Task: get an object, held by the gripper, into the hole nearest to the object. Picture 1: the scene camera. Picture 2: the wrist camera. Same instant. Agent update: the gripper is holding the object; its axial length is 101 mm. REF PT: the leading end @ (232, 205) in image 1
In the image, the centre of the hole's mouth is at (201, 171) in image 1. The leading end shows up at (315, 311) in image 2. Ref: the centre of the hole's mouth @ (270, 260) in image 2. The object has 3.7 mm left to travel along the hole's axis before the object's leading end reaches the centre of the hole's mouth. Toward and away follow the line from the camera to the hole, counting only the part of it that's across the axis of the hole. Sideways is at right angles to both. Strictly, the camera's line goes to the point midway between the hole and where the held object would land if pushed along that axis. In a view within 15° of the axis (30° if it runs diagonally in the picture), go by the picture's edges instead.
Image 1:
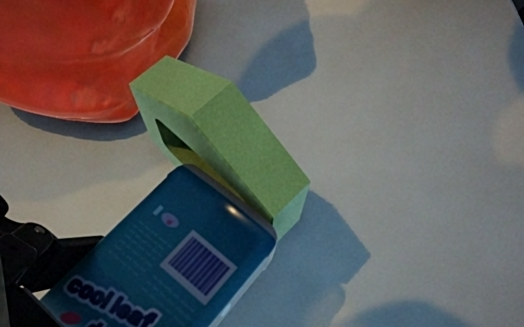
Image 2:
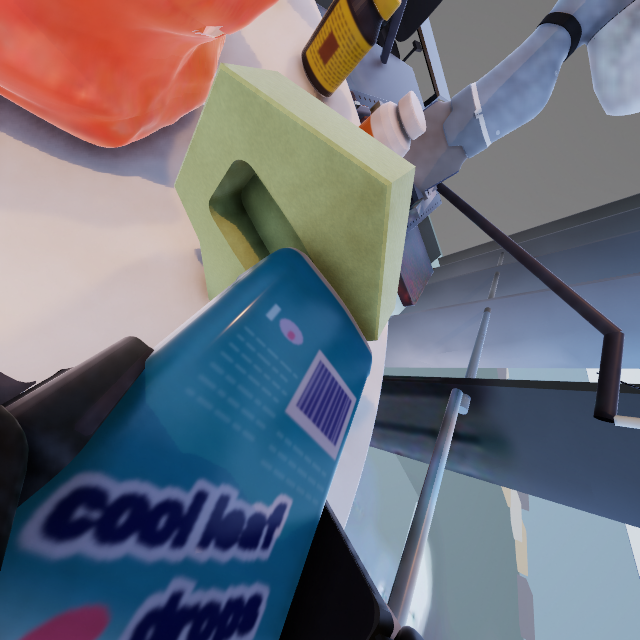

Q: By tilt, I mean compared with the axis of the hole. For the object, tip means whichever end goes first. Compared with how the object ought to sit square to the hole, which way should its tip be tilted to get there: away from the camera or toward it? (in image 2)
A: Toward it
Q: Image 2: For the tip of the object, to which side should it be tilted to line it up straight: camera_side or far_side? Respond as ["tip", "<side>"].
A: ["tip", "camera_side"]
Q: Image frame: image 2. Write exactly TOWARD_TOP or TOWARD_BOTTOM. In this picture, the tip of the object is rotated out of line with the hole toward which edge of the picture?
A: TOWARD_TOP
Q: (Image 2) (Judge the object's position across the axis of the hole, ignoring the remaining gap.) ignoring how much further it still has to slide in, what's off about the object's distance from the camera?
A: it's too close
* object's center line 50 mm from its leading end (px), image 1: (157, 287)
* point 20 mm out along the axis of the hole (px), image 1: (171, 198)
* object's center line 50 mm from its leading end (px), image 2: (239, 425)
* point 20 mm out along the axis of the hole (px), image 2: (235, 283)
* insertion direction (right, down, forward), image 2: [0.51, -0.59, 0.62]
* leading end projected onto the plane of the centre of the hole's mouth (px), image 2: (320, 306)
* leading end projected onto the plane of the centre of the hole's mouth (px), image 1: (238, 199)
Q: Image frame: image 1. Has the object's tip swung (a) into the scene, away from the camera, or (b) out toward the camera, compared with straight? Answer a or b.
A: a
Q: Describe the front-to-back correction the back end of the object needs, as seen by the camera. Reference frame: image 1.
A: Leaning away from the camera
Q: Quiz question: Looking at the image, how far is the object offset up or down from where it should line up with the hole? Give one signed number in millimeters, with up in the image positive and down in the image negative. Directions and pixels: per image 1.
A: -22.2 mm
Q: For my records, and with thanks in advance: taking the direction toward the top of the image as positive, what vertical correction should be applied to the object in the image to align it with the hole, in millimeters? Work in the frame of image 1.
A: +22.2 mm
